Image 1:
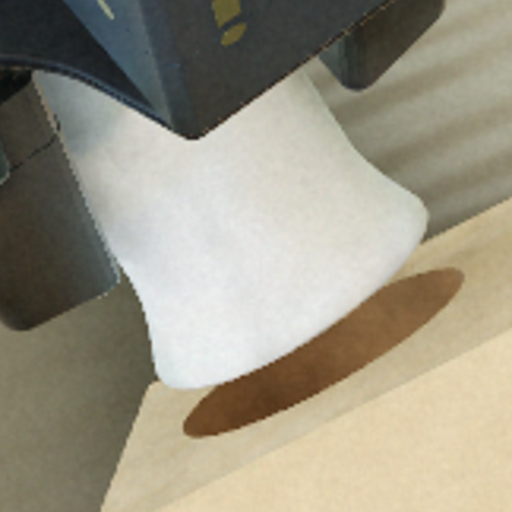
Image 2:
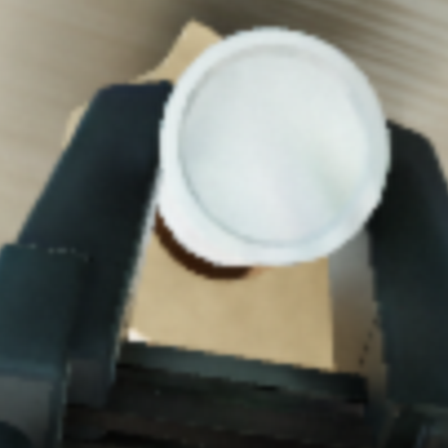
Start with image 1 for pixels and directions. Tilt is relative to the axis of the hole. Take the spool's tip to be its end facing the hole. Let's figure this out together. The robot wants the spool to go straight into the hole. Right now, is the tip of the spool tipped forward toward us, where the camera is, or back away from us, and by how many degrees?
Back away from us, 5 degrees.
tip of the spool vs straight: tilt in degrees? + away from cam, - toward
+5°
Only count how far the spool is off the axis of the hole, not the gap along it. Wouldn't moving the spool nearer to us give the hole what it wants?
Yes
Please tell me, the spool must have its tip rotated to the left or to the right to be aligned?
To the left.
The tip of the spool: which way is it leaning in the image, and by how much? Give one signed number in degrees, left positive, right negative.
-3°
